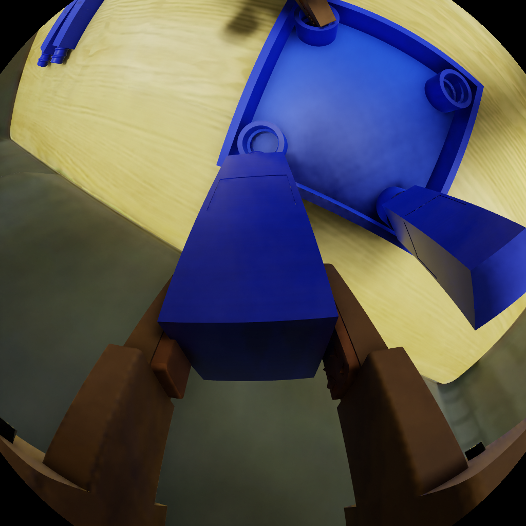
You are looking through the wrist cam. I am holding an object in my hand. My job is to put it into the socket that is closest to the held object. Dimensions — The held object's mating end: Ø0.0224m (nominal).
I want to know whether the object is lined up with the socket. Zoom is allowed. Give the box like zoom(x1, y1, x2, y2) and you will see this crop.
zoom(180, 80, 320, 220)
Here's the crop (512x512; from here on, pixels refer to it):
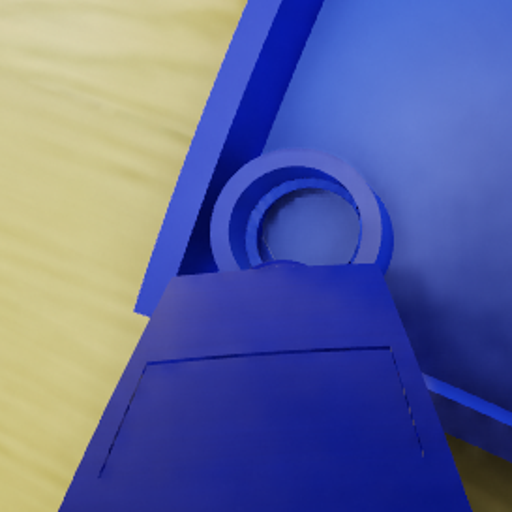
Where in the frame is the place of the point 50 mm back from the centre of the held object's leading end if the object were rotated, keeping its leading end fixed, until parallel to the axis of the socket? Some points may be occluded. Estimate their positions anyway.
(191, 318)
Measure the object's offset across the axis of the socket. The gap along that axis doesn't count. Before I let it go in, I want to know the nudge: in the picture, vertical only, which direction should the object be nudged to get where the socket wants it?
Up
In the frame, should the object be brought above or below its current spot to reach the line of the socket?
Above
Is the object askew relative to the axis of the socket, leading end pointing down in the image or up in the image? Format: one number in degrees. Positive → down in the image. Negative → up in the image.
-16.4
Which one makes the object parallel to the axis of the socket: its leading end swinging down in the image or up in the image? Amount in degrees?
Down, 16.4°
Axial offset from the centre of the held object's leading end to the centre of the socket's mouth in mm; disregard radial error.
Hard to tell from nearly end-on: about 2 to 18 mm. A look from the side would help.
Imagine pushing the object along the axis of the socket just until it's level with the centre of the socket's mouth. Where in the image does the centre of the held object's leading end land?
(288, 312)
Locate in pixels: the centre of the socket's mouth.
(294, 230)
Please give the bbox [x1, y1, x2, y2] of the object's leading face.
[225, 258, 340, 365]
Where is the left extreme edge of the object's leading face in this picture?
(224, 316)
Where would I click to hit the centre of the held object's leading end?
(282, 312)
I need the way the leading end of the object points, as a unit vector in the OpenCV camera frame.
[-0.01, -0.67, 0.74]
